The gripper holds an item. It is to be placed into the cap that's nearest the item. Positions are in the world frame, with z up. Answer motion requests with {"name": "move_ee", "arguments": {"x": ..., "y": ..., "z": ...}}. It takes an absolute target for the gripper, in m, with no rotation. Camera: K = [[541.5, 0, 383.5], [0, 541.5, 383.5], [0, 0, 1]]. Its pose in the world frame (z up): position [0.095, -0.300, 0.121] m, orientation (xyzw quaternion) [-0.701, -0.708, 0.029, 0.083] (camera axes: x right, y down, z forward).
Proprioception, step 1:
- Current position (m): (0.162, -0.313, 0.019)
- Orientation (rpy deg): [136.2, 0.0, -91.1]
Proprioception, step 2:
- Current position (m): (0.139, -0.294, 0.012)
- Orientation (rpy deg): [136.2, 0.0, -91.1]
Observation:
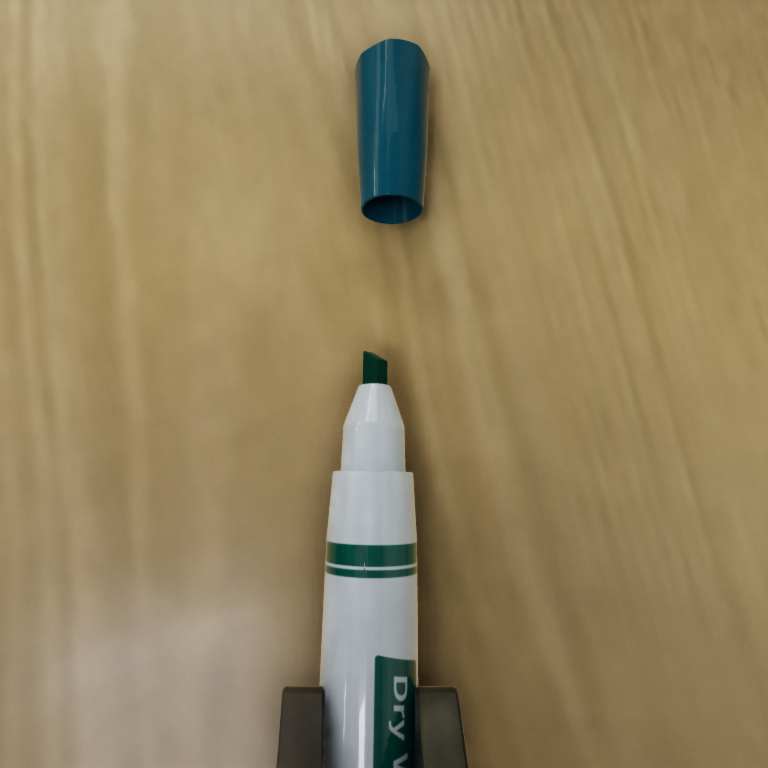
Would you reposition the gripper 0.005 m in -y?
{"name": "move_ee", "arguments": {"x": 0.139, "y": -0.299, "z": 0.012}}

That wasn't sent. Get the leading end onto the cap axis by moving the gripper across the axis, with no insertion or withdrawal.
{"name": "move_ee", "arguments": {"x": 0.139, "y": -0.290, "z": 0.009}}
